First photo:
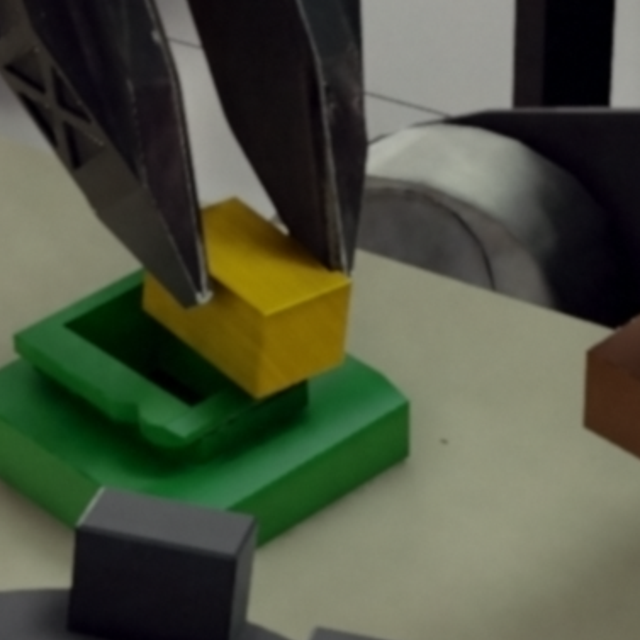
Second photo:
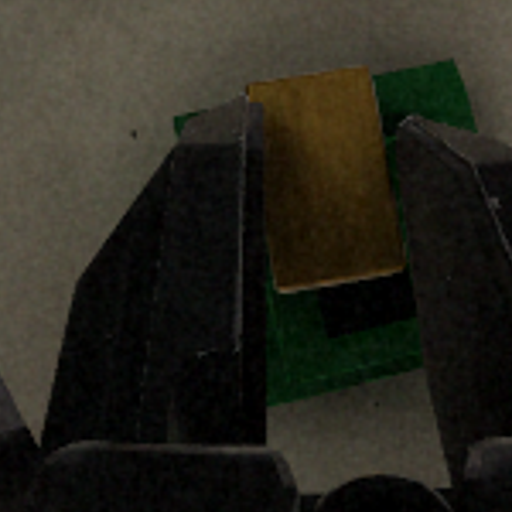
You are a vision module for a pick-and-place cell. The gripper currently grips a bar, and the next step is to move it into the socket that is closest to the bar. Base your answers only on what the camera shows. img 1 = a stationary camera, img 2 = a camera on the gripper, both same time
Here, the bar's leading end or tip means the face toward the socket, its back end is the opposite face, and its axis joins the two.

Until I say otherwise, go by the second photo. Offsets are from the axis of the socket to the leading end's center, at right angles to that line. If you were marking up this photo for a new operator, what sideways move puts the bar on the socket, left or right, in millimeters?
Right, 7 mm
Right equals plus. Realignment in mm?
7 mm
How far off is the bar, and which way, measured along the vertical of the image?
7 mm toward the top
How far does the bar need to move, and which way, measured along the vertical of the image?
7 mm toward the bottom
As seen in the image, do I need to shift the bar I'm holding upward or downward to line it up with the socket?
downward
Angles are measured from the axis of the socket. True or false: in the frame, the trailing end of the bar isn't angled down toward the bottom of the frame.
True
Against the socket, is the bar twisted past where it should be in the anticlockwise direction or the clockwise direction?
clockwise
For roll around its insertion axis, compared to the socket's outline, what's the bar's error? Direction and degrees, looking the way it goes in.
Clockwise 4°
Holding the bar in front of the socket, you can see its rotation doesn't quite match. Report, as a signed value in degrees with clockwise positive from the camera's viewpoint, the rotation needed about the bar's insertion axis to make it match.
-4 degrees
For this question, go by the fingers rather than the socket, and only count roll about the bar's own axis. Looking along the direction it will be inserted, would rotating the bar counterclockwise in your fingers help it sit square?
No
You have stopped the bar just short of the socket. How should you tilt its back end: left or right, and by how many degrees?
Right, 5°
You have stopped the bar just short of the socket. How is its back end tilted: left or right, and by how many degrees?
Left, 5°
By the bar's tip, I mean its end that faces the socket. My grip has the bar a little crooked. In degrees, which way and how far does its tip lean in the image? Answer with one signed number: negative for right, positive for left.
-5°
